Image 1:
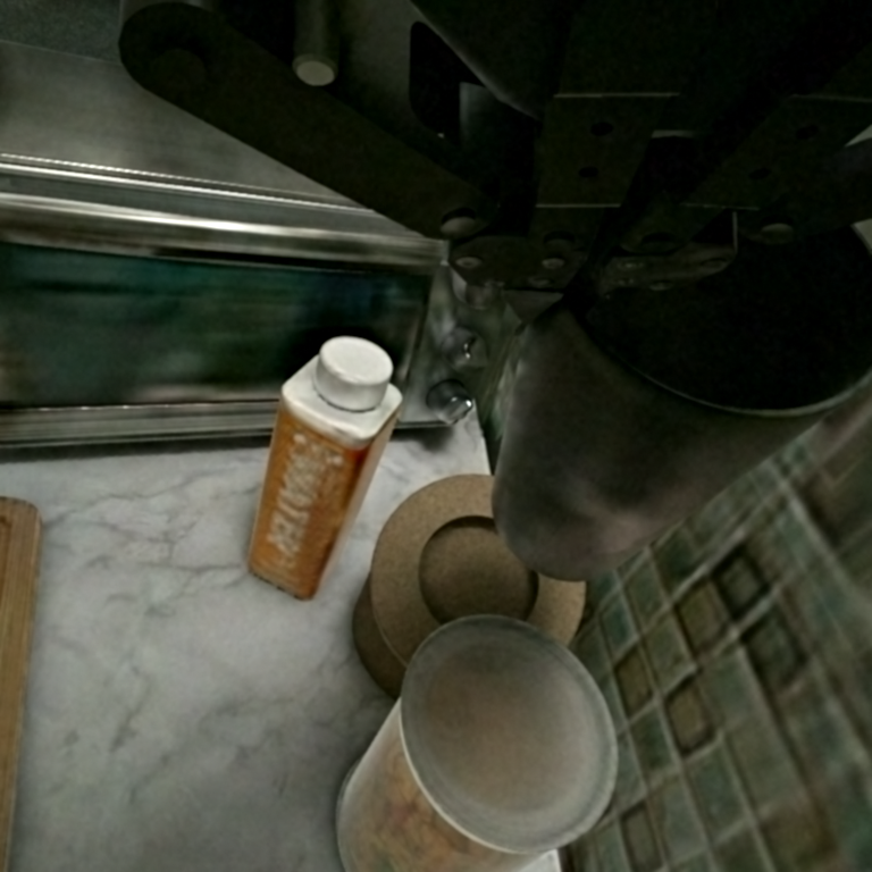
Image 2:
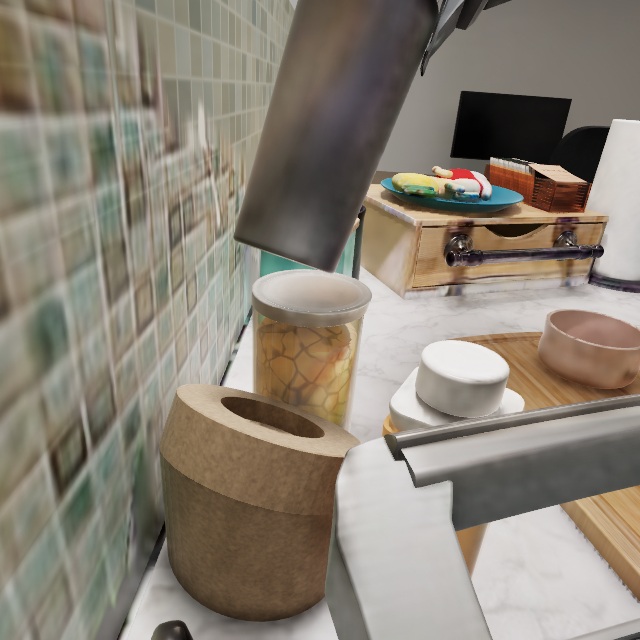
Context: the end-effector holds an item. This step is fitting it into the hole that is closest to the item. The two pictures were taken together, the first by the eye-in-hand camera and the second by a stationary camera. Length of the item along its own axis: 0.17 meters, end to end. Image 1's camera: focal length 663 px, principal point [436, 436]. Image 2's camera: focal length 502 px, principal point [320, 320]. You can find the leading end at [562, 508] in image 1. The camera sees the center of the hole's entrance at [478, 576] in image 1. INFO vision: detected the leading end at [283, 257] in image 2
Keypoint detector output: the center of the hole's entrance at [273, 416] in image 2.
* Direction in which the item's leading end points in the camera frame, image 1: [-0.07, 0.46, 0.88]
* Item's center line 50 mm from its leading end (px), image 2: [307, 184]
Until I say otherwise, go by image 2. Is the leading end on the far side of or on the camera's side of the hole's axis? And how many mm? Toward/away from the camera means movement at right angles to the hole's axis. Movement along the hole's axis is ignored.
Camera's side, 12.9 mm
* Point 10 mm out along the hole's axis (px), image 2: [277, 402]
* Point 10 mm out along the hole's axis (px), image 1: [481, 573]
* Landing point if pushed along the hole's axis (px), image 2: [233, 407]
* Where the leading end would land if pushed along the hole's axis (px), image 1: [521, 555]
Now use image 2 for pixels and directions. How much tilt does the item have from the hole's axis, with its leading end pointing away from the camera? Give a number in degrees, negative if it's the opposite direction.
5
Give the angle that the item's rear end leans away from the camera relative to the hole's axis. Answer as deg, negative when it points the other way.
-5
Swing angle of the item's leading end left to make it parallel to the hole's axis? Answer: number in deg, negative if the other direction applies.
0
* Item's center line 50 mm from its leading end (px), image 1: [591, 464]
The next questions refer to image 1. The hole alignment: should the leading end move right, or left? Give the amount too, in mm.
Left, 27.0 mm
